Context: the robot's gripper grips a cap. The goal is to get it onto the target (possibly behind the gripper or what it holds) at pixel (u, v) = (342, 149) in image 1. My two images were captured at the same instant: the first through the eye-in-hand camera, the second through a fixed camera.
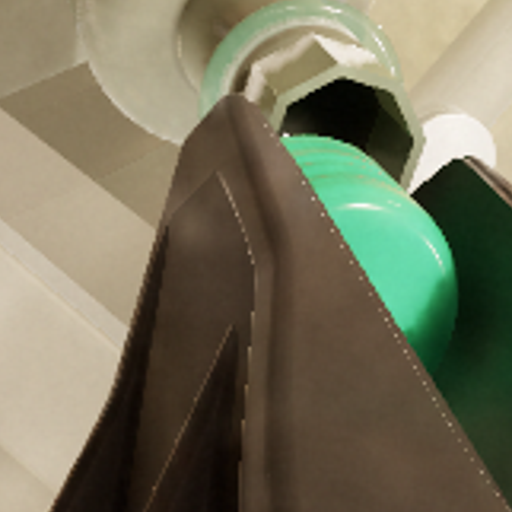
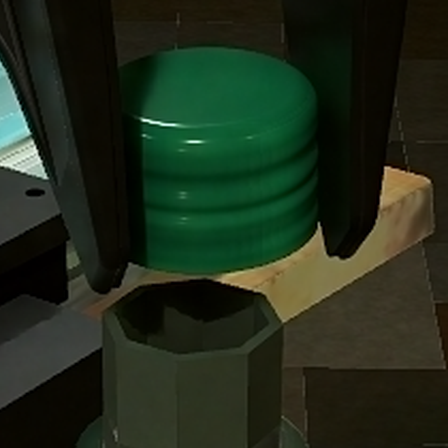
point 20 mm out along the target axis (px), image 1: x=400, y=222
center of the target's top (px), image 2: x=192, y=318
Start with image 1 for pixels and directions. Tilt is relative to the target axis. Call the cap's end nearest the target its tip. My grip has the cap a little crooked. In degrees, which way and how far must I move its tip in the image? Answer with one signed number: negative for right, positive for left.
-3°
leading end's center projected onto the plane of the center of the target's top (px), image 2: x=205, y=275
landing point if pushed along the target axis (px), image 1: x=278, y=225
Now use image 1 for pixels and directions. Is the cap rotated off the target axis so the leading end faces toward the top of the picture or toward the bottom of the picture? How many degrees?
2° down
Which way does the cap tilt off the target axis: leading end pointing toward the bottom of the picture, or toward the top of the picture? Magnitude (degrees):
2° down
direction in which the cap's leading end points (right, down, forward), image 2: [0.04, 0.83, 0.56]
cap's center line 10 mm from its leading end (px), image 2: x=203, y=141
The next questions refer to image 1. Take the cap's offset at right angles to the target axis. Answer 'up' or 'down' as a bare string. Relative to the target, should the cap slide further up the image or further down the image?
up
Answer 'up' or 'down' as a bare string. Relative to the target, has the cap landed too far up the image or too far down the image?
down
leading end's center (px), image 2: x=205, y=222
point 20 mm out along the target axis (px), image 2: x=192, y=149
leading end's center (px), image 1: x=293, y=251
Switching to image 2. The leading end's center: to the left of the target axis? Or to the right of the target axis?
right
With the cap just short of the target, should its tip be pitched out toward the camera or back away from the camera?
Out toward the camera
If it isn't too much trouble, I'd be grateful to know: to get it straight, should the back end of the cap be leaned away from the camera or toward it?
Away
